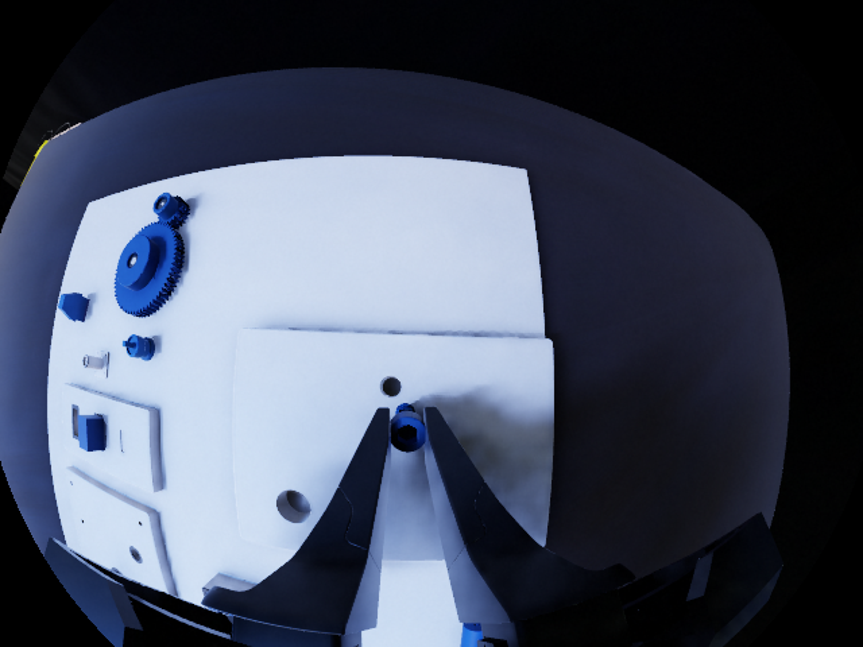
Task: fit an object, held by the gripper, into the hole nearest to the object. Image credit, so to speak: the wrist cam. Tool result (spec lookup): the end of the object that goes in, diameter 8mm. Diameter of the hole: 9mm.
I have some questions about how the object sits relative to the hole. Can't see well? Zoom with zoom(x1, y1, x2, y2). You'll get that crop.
zoom(340, 350, 480, 490)
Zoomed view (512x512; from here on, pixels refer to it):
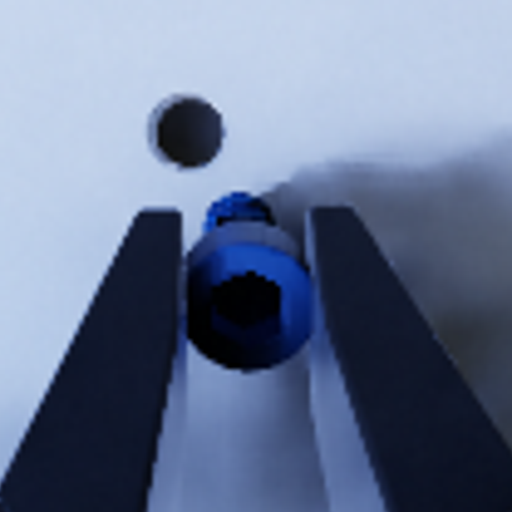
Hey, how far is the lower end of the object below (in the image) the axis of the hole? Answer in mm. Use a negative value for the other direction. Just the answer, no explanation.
11
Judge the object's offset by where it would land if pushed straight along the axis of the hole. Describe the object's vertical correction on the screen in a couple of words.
Move it up
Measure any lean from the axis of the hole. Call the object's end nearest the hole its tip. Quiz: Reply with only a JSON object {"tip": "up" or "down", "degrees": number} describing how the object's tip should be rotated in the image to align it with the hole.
{"tip": "down", "degrees": 12}
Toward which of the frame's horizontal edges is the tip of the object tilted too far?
Toward the top edge
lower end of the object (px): [239, 224]
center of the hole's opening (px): [186, 131]
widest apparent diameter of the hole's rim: 78 px
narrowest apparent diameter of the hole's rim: 76 px
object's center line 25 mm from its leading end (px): [247, 297]
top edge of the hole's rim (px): [186, 92]
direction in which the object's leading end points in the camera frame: [-0.11, 0.01, 0.99]
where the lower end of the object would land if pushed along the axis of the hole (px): [239, 222]
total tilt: 12 deg
